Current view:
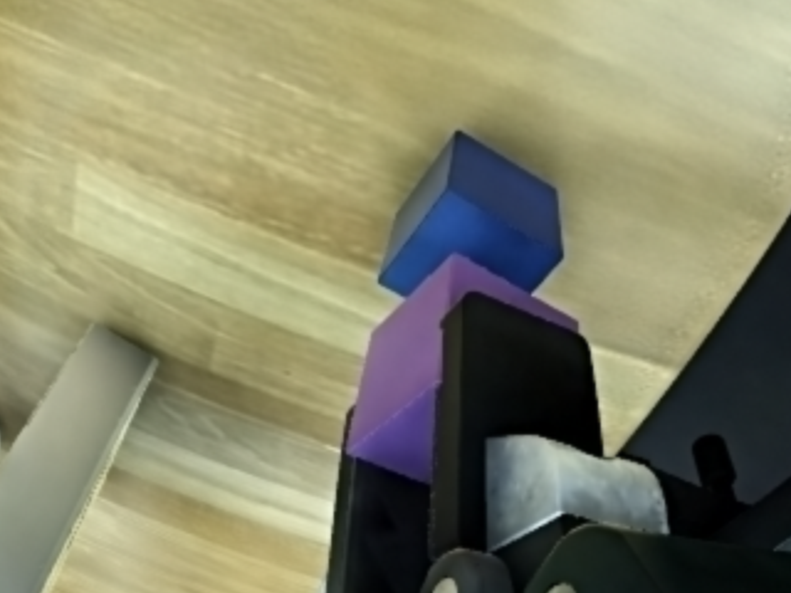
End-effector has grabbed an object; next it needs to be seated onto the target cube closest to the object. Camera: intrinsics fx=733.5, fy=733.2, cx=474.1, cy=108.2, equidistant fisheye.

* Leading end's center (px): x=473, y=327
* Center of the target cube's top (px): x=468, y=271
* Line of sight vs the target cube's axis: 36°
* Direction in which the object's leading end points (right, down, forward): [0.06, -0.52, 0.85]
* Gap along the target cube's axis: 15.0 mm
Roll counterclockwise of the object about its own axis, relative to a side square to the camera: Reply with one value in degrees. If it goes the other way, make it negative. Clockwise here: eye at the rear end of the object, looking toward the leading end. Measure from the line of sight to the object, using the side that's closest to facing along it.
-33
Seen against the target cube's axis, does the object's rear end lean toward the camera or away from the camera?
Away
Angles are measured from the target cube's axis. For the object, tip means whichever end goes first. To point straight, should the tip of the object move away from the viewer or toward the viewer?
away
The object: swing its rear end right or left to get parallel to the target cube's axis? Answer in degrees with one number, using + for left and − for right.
0
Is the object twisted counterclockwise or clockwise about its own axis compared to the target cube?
Clockwise
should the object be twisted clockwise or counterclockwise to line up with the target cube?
counterclockwise
